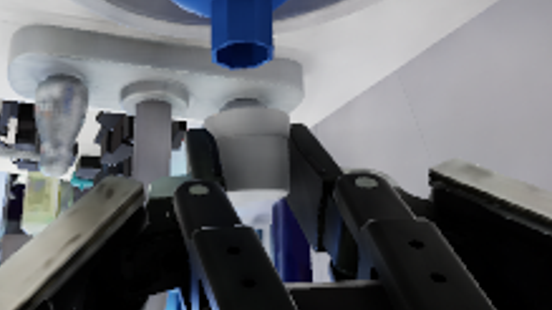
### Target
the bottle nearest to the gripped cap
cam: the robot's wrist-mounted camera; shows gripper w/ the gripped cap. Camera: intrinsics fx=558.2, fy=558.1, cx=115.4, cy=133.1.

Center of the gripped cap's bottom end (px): [245, 120]
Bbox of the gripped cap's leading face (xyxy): [202, 106, 289, 131]
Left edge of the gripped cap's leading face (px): [202, 123]
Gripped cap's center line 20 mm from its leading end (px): [250, 186]
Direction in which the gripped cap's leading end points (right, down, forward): [-0.02, -0.96, 0.27]
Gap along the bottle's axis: 21.6 mm
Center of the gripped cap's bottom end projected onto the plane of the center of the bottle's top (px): [243, 56]
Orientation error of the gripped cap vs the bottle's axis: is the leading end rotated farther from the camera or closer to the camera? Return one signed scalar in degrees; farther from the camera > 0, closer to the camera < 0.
-5
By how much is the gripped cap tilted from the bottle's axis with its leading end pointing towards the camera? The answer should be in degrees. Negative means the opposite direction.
5
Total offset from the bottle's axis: 0.3 mm
